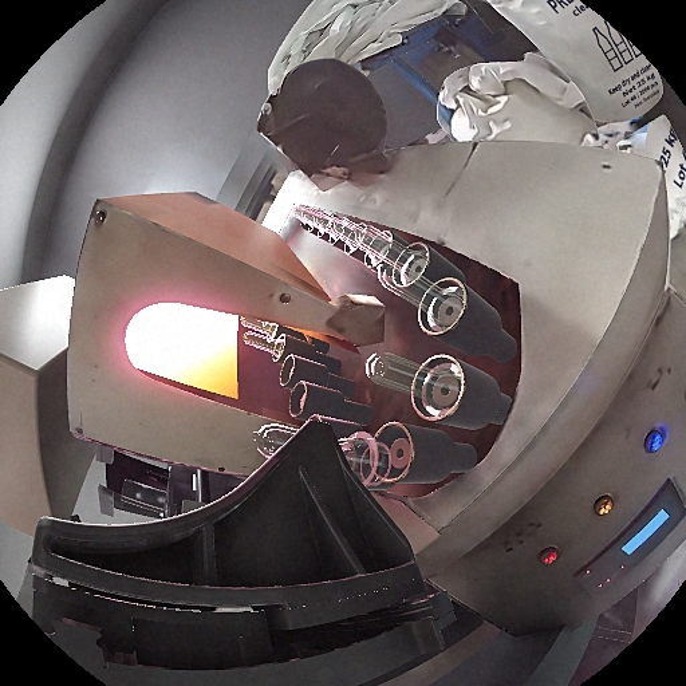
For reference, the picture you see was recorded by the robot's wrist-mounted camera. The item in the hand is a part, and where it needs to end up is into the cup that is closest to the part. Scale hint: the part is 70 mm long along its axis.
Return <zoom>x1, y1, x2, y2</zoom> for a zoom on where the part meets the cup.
<zoom>240, 320, 550, 630</zoom>
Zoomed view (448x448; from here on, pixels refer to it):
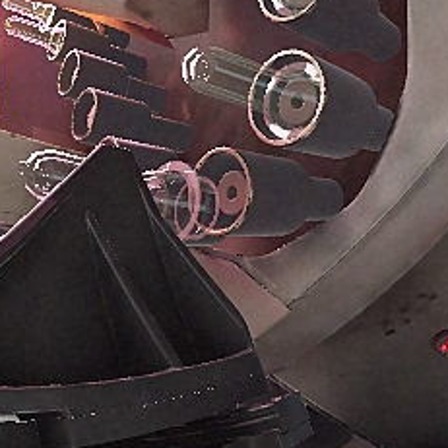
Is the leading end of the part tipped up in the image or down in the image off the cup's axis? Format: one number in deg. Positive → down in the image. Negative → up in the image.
4
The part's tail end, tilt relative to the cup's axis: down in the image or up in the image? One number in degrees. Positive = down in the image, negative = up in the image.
-4
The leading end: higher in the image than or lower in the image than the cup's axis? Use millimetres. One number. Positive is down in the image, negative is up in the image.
7.5
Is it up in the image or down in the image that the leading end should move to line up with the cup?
up
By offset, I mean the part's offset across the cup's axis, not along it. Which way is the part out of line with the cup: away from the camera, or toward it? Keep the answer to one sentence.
It is out of line toward the camera.
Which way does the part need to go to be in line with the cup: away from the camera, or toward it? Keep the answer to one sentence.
It needs to go away from the camera.
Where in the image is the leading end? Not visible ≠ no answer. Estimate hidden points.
(195, 208)
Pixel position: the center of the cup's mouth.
(216, 191)
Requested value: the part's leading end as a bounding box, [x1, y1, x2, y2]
[173, 176, 219, 240]
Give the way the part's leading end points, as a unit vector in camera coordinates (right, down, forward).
[0.79, 0.38, 0.48]
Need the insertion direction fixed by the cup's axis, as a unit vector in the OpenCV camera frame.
[0.81, 0.31, 0.49]
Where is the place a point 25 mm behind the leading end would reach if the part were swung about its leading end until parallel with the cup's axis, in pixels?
(140, 202)
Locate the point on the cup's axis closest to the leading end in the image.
(182, 187)
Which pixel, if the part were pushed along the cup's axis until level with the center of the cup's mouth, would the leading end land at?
(229, 210)
